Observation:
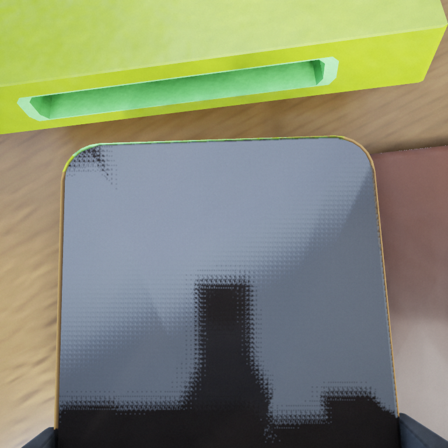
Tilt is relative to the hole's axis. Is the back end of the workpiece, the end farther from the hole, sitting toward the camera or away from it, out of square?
Away from it
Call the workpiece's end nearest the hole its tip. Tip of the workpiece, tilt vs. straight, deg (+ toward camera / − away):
13°
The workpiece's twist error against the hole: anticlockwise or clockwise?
The twist error is clockwise.
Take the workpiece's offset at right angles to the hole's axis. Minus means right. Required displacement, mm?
10.1 mm
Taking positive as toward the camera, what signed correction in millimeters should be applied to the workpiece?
+1.4 mm
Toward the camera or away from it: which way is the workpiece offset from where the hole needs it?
Away
